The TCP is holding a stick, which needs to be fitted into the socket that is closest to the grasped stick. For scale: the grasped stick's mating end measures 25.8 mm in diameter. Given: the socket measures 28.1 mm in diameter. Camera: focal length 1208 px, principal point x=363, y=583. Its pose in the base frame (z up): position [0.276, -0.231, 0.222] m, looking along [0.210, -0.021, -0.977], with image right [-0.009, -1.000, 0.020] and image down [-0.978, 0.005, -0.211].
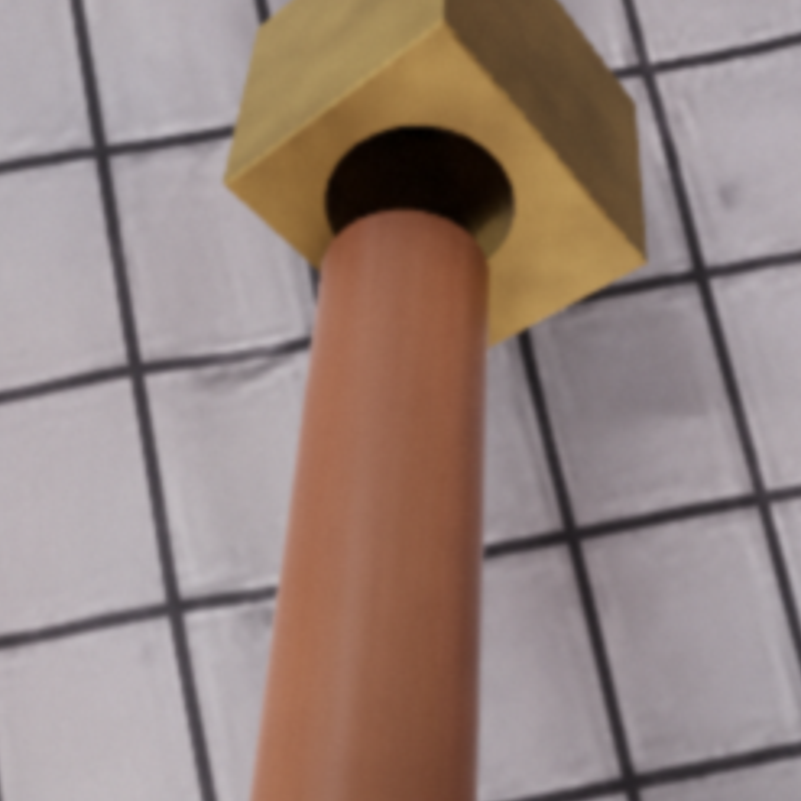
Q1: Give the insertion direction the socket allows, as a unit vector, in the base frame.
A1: [0.92, -0.10, -0.37]

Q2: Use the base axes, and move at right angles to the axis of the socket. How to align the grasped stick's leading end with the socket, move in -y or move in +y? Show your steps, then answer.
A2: Move right ≈ 1.2 mm, along [-0.10, -1.00, 0.02]
Move away from the camera ≈ -10.2 mm, along [-0.37, 0.02, -0.93]
y: 1.2 × -1.0 + -10.2 × 0.02 = -1.4 mm
Answer: -y

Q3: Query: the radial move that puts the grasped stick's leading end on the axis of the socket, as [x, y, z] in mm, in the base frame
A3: [3.7, -1.4, 9.5]

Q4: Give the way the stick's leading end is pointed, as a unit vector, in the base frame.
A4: [0.93, -0.09, -0.37]

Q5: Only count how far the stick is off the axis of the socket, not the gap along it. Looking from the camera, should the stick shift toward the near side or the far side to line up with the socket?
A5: Near side

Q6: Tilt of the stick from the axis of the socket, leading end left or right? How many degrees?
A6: 0°

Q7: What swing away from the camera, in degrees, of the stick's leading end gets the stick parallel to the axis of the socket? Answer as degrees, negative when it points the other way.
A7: 0
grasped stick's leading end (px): x=405, y=275
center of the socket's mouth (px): x=419, y=208
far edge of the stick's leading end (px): x=400, y=336
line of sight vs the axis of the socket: 39°
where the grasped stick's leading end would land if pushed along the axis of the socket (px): x=406, y=261
